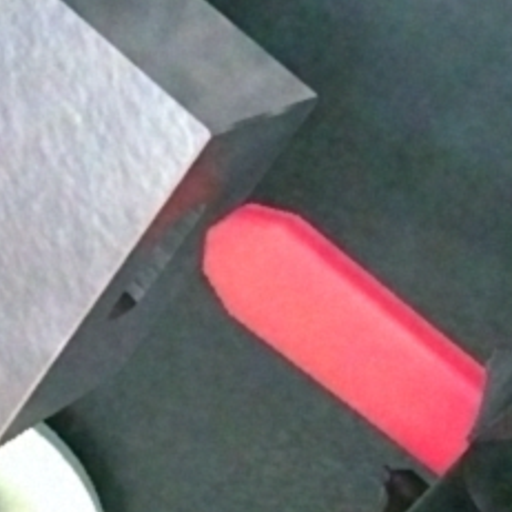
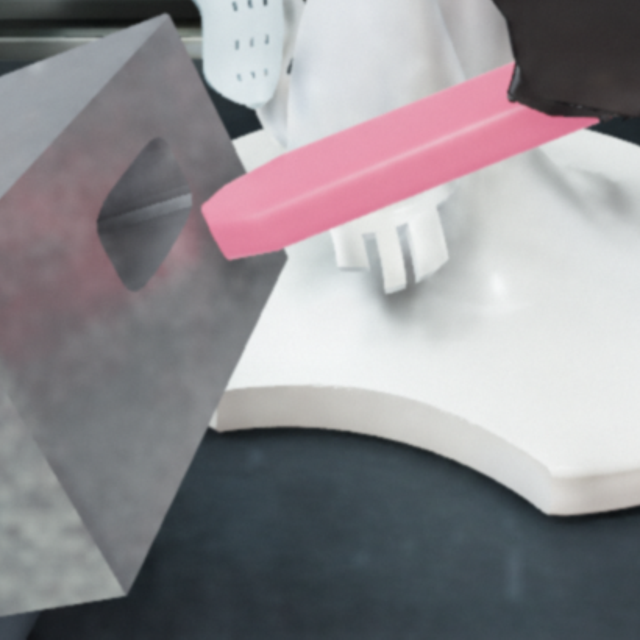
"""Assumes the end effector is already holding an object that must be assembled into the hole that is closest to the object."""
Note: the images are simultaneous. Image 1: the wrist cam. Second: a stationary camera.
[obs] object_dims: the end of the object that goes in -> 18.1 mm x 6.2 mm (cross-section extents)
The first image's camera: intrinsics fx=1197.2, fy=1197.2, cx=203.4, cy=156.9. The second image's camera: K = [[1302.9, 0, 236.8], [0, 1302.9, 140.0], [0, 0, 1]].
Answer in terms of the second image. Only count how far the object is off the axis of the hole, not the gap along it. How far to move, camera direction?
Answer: 10.2 mm toward the camera.
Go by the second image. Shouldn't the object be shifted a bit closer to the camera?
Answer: Yes
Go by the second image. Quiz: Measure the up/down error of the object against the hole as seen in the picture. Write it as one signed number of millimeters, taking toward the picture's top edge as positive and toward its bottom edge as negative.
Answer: -3.7 mm
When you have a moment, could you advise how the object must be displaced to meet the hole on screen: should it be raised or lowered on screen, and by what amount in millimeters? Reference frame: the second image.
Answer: Raised, 3.7 mm
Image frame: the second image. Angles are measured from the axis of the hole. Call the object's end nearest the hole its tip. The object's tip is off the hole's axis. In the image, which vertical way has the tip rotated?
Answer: Down
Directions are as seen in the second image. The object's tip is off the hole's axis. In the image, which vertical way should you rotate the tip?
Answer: Up
